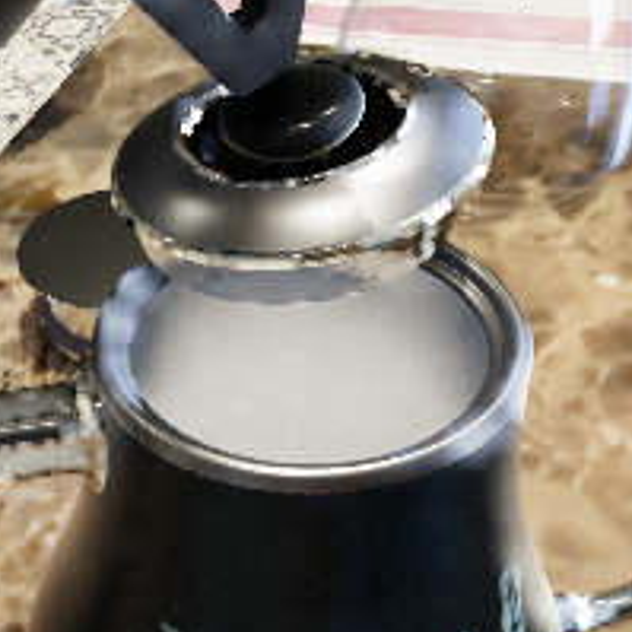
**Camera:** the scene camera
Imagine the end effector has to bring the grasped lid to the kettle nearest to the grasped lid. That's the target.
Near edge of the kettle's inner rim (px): (296, 464)
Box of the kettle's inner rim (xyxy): [108, 216, 514, 464]
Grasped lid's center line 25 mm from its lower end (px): (290, 106)
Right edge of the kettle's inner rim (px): (515, 331)

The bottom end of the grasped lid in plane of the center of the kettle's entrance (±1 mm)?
No
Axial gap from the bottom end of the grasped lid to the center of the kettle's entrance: 0.0129 m
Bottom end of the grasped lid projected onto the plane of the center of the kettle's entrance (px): (294, 255)

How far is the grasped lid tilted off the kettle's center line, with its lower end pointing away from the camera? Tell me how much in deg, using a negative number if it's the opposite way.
1

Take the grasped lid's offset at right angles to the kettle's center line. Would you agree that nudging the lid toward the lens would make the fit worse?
No

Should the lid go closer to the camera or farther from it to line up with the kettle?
Closer

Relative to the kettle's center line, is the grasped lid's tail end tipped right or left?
Left

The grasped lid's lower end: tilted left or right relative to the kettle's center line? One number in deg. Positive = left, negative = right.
-6
